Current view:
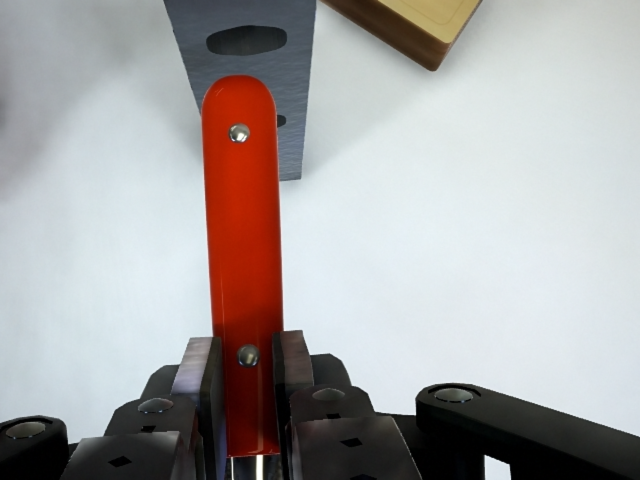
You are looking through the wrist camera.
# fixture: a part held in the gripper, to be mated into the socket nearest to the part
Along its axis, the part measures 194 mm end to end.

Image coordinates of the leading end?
[237, 77]
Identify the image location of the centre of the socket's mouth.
[246, 41]
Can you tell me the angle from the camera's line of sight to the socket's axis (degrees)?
64
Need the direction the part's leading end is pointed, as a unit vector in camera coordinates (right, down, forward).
[-0.07, -0.96, 0.28]
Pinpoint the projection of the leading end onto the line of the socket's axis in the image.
[251, 86]
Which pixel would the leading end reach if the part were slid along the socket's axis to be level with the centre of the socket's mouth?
[232, 31]
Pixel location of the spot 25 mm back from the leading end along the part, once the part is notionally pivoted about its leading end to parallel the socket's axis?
[248, 177]
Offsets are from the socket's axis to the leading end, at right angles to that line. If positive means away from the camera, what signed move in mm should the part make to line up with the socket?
+6.0 mm
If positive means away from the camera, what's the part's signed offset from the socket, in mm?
-6.0 mm
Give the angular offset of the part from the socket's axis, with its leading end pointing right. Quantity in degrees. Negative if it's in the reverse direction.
3
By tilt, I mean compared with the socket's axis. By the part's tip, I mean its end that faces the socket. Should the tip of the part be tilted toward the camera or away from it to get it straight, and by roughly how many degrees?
Toward the camera, 6°
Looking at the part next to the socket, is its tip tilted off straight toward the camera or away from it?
Its tip is tilted off away from the camera.
